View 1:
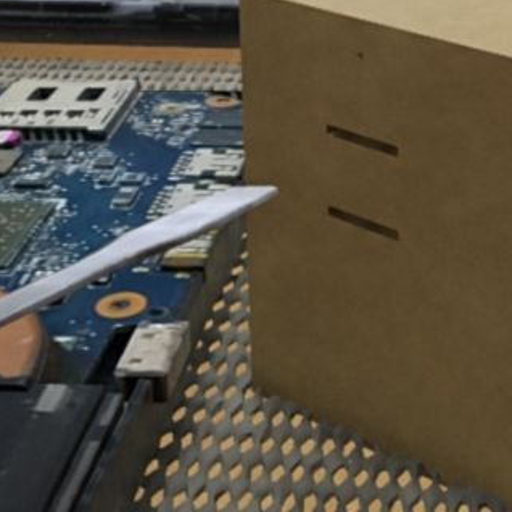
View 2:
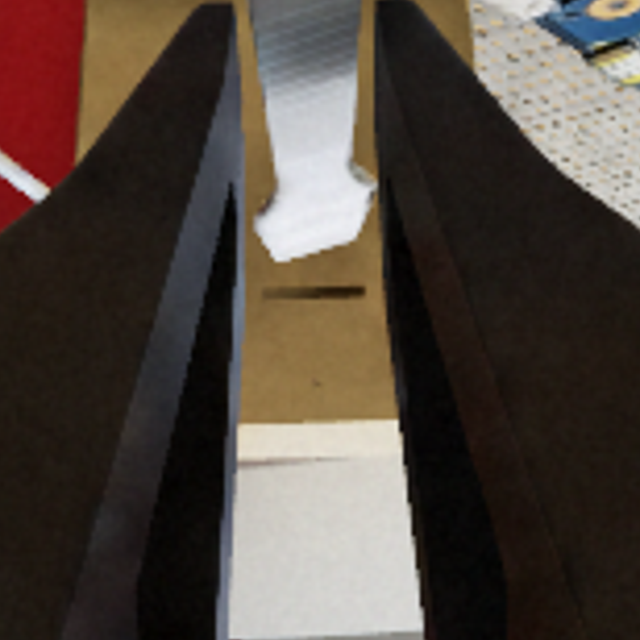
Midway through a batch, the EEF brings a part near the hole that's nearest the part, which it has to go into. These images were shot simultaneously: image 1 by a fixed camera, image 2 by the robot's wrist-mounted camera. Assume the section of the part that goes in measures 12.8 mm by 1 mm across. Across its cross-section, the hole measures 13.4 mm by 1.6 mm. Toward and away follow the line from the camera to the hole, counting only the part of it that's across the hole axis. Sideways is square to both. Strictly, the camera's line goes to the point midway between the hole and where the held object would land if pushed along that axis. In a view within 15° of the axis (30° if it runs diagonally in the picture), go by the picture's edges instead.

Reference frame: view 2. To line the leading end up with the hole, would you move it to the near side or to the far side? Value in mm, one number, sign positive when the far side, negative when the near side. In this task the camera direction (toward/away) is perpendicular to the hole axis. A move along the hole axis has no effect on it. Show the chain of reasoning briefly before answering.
View 2: leading end at (316, 249), hole at (313, 293)
View 1: leading end at (259, 188), hole at (361, 140)
Let g be the gap along the axis, d the offset away from view 2's camera, and s the offset to the right in view 2
s ≈ 0.6 mm
In view 2 it looks 5.4 mm out along the axis: 0.27 g + 0.96 d - 0.01 s = 5.4
In view 1 it looks 14.6 mm out along the axis: 0.72 g + 0.37 d + 0.59 s = 14.6
Solving: g = 19.7 mm, d = 0.1 mm
=> -0.1
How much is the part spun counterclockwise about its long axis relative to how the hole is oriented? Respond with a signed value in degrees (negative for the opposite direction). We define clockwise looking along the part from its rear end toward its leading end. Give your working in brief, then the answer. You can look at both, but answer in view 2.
Across its leading end, its midline runs from (276, 262) to (355, 235)
Matched to the hole, that would run from (274, 250) to (358, 247)
So it's rolled about 18° counterclockwise
=> 18
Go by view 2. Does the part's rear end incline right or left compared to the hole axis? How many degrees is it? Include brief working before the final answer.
Leading end at (316, 249)
50 mm back along its center line: (307, 82)
If it were straight, that would be at (309, 79)
The difference has a component of 2.7 px left
At about 11.6 px/mm, that's 2.7 / 11.6 = 0.2 mm
Its rear end leans asin(0.2 / 50) = 0° that way
=> 0°
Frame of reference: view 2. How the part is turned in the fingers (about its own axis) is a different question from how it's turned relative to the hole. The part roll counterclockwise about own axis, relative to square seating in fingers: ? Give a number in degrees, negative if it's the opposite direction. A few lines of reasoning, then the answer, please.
Across its leading end, its midline runs from (276, 262) to (355, 235)
Square in the fingers, that would run from (274, 250) to (358, 247)
So it's rolled about 18° counterclockwise
=> 18
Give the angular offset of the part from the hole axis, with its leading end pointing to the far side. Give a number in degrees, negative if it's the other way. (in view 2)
0
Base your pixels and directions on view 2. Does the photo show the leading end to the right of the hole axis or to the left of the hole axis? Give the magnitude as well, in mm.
Right, 0.6 mm
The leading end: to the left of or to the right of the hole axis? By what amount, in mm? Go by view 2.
Right, 0.6 mm
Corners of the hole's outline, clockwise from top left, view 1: (326, 123), (398, 146), (398, 157), (326, 134)
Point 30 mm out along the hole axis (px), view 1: (204, 216)
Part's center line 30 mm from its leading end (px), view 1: (73, 277)
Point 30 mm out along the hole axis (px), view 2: (310, 223)
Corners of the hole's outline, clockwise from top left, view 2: (262, 288), (364, 285), (364, 297), (262, 300)
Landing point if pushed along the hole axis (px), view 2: (317, 292)
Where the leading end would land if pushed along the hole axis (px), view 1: (358, 140)
